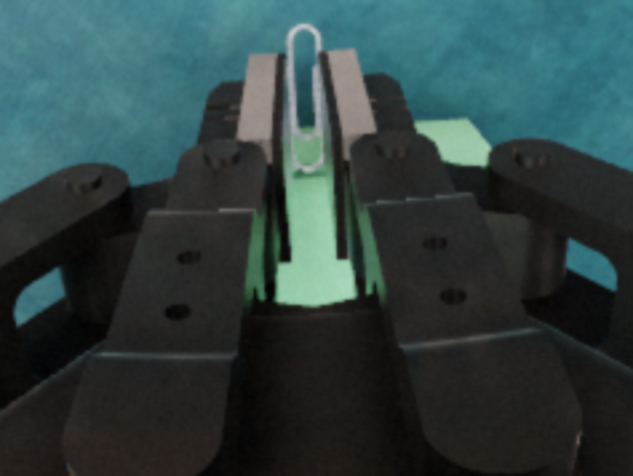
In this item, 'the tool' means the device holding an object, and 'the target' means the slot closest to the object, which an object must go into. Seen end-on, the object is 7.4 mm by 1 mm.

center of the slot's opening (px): (317, 167)
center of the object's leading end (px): (308, 170)
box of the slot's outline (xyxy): [286, 161, 348, 172]
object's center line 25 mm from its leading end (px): (301, 40)
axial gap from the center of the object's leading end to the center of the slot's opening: 1.9 mm
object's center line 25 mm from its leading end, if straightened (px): (303, 41)
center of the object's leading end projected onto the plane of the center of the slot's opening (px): (309, 180)
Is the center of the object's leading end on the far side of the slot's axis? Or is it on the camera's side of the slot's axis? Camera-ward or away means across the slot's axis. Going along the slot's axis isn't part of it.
camera's side
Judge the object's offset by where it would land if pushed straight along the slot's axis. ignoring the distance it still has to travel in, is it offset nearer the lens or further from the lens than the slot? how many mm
nearer the lens, 8.5 mm
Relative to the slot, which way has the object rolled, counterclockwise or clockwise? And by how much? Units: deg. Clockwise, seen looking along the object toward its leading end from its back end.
Hard to tell from this view: probably between 20° clockwise and 12° counterclockwise. A closer look or another angle would help.
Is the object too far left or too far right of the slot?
left
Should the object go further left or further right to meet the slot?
right
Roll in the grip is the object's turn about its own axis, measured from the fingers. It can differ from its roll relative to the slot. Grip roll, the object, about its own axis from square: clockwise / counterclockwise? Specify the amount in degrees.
Hard to tell from this view: probably between 18° clockwise and 15° counterclockwise. A closer look or another angle would help.
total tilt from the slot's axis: 4°
